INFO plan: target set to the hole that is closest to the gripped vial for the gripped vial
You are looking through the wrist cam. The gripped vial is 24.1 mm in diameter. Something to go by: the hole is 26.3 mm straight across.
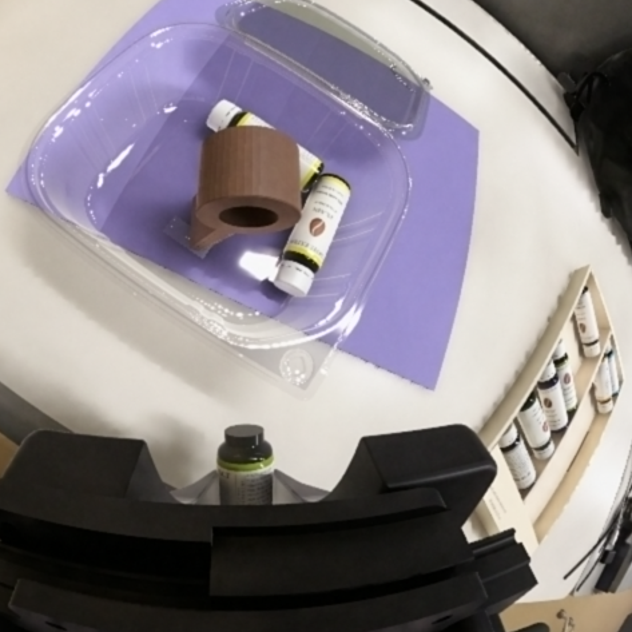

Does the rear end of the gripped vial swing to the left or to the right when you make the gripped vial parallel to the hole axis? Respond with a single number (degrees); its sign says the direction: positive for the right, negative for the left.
-3
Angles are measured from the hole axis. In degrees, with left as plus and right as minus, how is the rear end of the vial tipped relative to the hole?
-3°
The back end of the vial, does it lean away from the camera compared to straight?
Yes
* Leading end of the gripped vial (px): [244, 430]
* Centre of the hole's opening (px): [248, 217]
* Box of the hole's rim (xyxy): [218, 206, 278, 227]
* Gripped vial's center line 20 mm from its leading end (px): [245, 472]
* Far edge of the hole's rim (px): [248, 227]
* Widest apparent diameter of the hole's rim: 60 px
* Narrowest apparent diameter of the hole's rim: 21 px
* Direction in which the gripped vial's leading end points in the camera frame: [-0.03, -1.00, 0.05]
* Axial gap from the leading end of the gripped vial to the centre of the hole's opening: 90.2 mm
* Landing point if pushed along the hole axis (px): [249, 217]
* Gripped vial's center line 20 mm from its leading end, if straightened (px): [242, 474]
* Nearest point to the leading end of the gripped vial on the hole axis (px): [243, 429]
